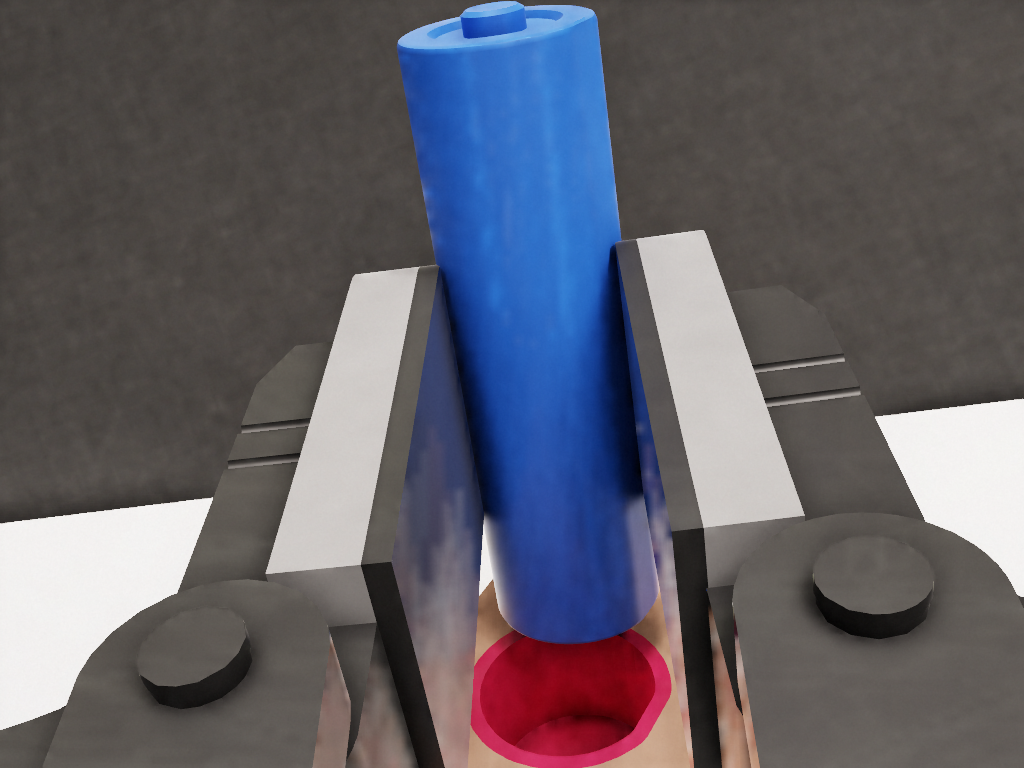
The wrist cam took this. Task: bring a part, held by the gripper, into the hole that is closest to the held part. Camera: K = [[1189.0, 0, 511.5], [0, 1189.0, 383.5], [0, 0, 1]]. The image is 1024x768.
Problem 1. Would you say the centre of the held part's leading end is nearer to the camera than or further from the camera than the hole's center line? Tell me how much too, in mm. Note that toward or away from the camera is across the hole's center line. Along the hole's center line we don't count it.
Further, 6 mm
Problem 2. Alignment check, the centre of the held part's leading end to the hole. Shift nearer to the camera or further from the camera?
Nearer
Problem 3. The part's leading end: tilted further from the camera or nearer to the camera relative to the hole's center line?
Nearer
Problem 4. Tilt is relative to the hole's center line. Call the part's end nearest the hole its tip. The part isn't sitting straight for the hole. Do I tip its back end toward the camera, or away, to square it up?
Toward
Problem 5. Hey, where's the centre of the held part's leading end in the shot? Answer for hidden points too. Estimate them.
x=579, y=599
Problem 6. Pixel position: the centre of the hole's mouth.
x=566, y=687
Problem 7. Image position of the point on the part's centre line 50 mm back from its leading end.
x=494, y=20
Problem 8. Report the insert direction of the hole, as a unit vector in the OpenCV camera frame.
[0.14, 0.84, 0.52]
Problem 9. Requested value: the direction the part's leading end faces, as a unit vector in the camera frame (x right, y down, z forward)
[0.14, 0.89, 0.43]
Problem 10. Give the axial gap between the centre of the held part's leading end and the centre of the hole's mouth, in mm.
4 mm
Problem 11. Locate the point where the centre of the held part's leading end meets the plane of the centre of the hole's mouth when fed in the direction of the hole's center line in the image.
x=583, y=632
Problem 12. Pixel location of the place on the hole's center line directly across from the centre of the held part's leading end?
x=561, y=653
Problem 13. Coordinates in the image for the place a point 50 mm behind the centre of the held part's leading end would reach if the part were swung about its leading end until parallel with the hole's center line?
x=495, y=36
